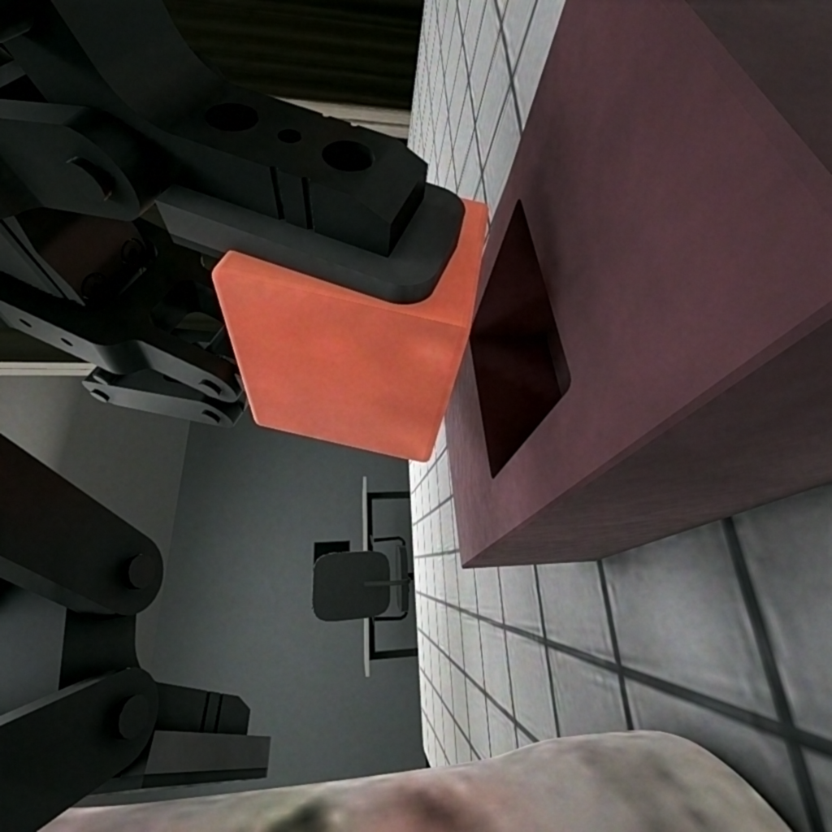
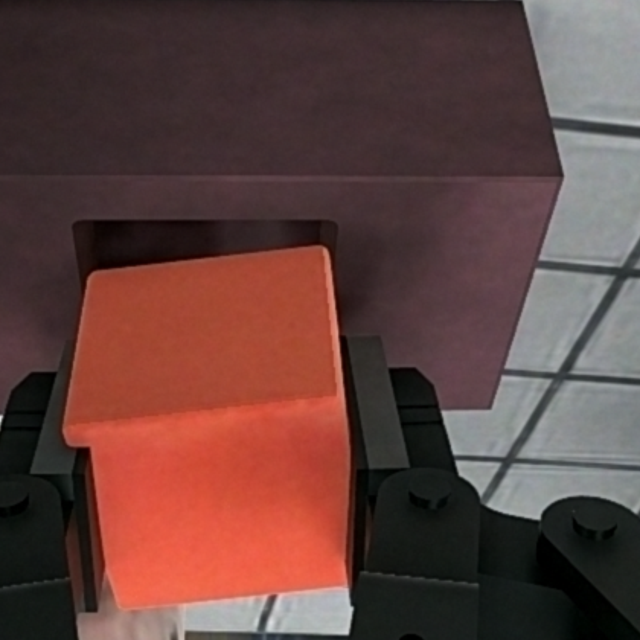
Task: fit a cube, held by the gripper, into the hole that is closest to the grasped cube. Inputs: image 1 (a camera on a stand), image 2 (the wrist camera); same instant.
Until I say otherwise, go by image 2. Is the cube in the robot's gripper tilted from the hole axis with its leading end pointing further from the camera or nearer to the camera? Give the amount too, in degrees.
16° further
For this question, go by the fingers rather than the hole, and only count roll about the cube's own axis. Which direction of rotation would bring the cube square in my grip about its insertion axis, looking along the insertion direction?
Clockwise
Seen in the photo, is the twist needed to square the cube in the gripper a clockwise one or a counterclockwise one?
It's a clockwise twist.
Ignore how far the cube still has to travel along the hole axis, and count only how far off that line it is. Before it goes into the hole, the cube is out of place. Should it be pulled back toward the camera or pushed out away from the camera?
Pushed out
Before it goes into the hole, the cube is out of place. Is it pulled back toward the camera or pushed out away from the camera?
Pulled back
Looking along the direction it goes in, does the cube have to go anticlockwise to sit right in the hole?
No
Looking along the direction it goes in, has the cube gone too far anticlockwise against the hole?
Yes
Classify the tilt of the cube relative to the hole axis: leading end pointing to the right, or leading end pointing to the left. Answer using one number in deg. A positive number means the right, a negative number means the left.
1
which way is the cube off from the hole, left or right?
right
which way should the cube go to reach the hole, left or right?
left
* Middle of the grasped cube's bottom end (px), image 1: (458, 339)
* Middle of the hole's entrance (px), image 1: (504, 351)
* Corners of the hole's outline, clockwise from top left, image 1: (519, 194), (573, 384), (491, 481), (468, 334)
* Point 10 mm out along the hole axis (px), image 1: (454, 351)
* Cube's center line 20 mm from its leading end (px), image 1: (354, 315)
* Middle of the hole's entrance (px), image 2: (207, 303)
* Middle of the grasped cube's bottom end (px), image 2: (225, 350)
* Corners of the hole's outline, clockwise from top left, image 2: (70, 219), (339, 219), (322, 374), (94, 376)
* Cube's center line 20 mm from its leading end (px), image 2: (223, 437)
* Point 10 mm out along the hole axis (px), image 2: (207, 354)
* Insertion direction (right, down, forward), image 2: [-0.05, -0.81, 0.59]
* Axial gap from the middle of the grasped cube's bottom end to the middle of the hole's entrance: 9.6 mm
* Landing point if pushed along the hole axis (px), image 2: (224, 301)
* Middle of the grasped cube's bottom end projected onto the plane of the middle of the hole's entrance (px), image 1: (507, 340)
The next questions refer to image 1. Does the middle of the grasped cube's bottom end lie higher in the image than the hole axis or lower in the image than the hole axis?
Higher
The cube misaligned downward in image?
No
